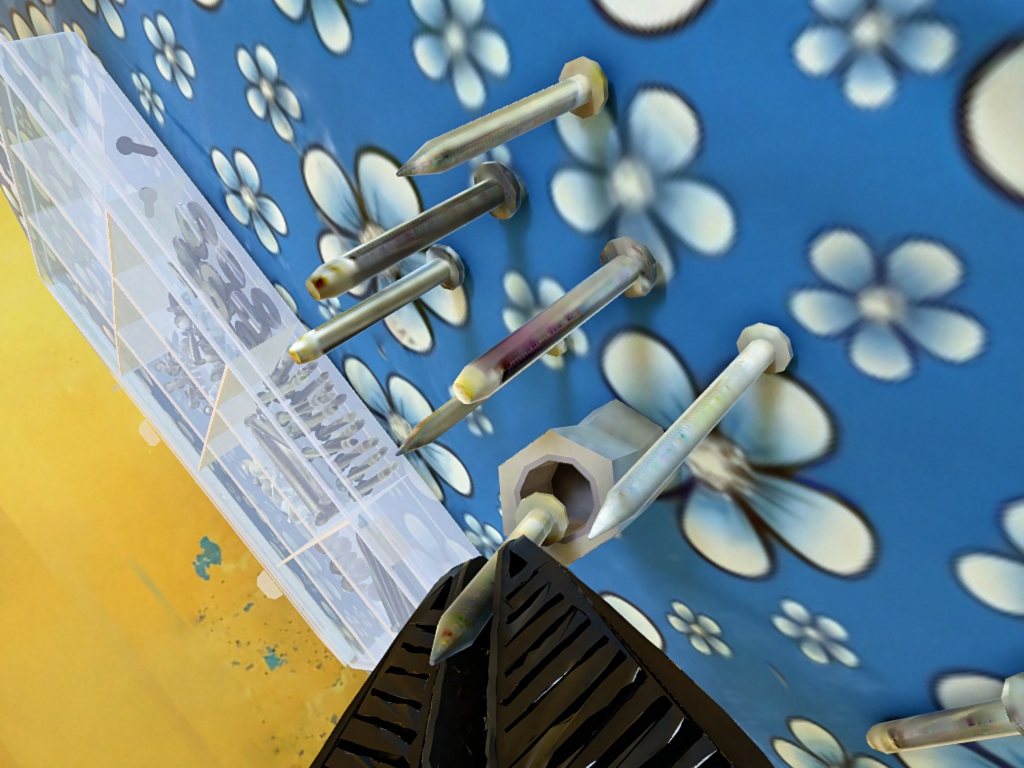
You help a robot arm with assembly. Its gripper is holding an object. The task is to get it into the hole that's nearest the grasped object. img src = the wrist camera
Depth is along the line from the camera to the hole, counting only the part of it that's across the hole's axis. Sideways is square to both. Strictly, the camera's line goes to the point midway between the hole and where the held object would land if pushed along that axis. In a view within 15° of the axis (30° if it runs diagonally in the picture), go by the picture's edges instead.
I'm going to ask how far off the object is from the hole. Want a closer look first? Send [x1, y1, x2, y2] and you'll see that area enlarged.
[450, 410, 640, 600]
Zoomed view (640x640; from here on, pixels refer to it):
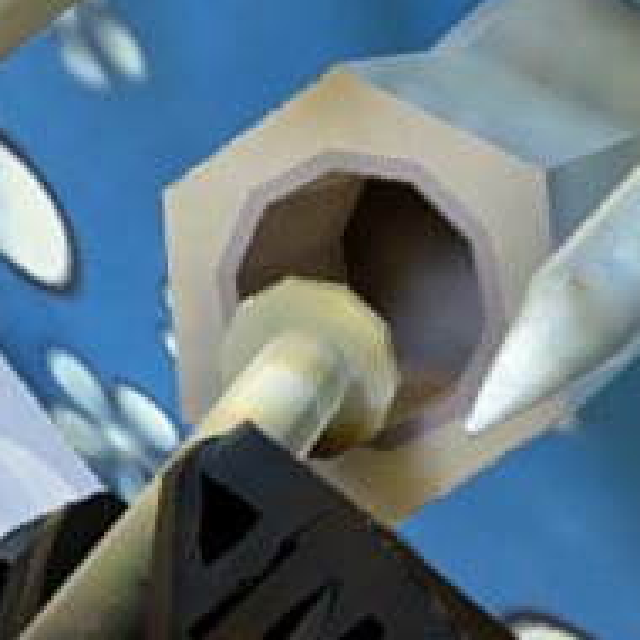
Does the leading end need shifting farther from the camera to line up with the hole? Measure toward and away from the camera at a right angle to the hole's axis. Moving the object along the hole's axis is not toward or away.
no
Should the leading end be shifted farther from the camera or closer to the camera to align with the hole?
closer
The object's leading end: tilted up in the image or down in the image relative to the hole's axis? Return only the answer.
up
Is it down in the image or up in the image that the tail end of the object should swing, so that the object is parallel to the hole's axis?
up
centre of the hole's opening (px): (357, 299)
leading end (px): (318, 354)
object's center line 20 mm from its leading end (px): (205, 502)
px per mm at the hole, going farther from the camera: 18.5
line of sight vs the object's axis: 23 degrees
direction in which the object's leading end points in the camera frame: [0.29, -0.13, 0.95]
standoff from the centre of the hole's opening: 1.3 mm
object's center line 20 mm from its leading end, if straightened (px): (172, 429)
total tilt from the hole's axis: 10 degrees
